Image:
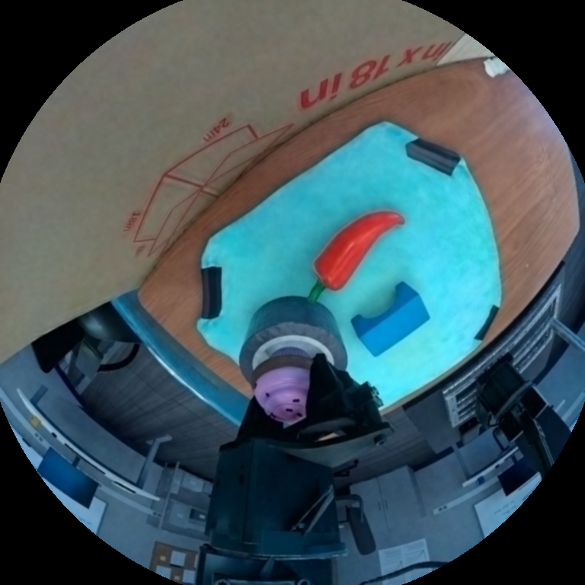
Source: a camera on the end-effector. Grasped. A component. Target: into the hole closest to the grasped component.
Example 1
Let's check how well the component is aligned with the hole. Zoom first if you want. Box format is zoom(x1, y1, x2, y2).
zoom(220, 290, 370, 440)
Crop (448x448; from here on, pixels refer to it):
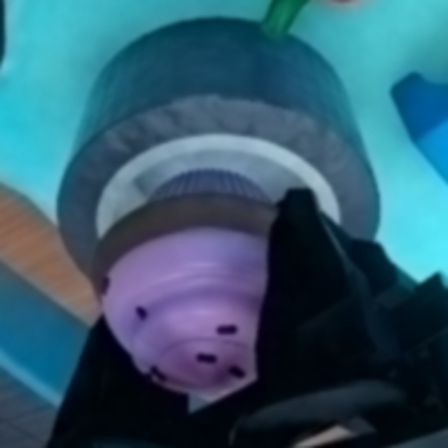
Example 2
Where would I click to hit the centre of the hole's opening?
(218, 232)
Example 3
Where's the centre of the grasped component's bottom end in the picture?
(209, 213)
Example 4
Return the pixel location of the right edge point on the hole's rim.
(323, 230)
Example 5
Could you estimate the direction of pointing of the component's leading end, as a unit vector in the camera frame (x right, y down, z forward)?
[-0.01, -0.40, 0.92]
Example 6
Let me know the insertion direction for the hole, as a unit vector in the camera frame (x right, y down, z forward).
[0.00, -0.41, 0.91]
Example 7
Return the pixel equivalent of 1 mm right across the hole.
3.9
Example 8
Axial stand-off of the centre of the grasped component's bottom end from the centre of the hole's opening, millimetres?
1.4 mm
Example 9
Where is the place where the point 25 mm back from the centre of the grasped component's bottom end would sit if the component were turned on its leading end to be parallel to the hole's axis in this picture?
(208, 290)
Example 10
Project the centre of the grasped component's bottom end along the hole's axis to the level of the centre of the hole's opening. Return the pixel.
(209, 209)
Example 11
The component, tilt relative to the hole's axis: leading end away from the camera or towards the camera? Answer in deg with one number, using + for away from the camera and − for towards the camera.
+1
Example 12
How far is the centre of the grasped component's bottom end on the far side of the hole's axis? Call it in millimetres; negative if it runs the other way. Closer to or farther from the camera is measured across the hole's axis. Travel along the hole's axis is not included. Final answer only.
-7.9
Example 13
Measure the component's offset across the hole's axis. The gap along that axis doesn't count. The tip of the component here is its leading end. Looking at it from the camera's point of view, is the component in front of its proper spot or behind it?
front
